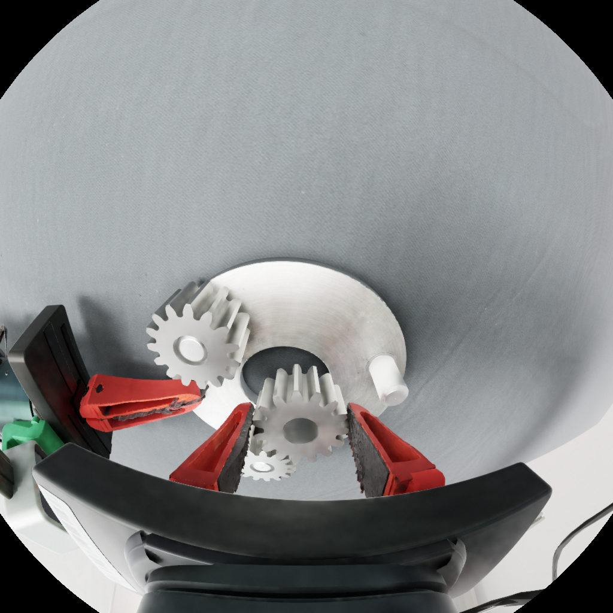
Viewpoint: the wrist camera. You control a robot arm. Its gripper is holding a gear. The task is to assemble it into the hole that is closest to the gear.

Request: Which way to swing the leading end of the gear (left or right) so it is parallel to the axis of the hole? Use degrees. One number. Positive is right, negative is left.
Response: -1
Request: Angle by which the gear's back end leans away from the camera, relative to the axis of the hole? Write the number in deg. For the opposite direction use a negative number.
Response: -14
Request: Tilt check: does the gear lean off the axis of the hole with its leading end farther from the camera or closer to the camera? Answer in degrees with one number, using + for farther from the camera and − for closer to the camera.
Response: +14
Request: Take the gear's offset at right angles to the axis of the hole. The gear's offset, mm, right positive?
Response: 8 mm
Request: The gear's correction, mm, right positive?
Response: -8 mm
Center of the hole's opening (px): (285, 383)
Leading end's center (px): (300, 400)
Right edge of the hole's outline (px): (330, 384)
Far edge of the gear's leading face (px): (299, 431)
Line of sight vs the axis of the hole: 43°
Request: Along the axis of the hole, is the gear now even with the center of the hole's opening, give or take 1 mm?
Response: No
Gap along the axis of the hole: 13 mm
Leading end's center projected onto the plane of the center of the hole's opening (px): (299, 383)
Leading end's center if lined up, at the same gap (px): (284, 400)
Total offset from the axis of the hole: 8 mm
